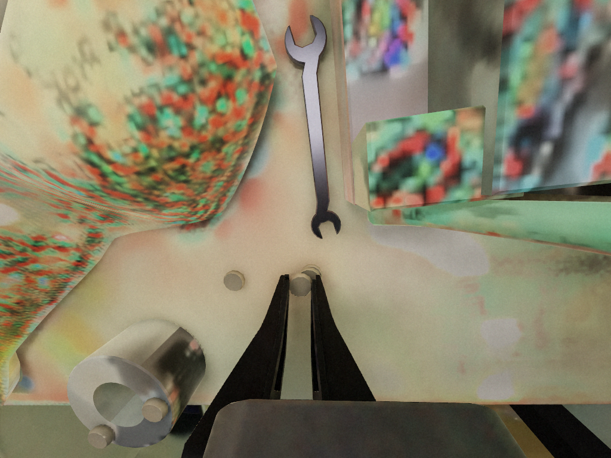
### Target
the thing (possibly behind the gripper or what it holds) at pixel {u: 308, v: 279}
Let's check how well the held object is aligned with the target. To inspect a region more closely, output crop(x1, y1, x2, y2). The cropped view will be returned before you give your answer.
crop(240, 230, 340, 330)
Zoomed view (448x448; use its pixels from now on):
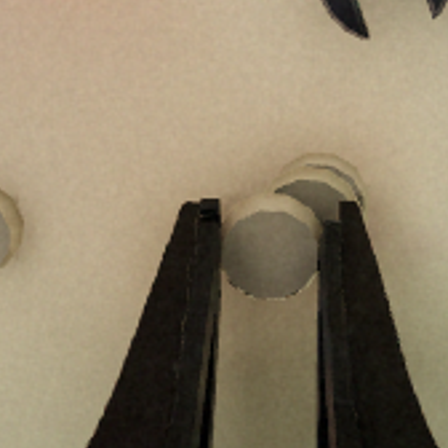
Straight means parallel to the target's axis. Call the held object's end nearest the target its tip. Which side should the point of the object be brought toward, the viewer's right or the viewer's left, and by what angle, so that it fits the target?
The viewer's right, 5°
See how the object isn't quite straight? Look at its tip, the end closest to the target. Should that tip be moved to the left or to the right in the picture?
Right
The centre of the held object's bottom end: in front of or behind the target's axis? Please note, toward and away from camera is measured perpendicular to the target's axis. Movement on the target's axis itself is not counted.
Behind
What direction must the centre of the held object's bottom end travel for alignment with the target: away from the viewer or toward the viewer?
Toward
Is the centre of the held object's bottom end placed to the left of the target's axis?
Yes
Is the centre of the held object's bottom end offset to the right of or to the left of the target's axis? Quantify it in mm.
Left, 5.1 mm
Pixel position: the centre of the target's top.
(308, 223)
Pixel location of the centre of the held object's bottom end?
(270, 240)
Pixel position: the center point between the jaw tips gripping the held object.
(271, 227)
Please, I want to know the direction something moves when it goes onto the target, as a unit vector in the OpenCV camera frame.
[0.09, -0.21, 0.97]
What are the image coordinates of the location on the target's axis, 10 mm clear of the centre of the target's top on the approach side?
(303, 256)
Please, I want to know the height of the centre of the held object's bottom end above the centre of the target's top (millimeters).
3.0 mm
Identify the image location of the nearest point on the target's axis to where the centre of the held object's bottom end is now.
(306, 233)
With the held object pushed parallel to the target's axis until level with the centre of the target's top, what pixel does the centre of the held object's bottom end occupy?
(272, 231)
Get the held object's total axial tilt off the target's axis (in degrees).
5°
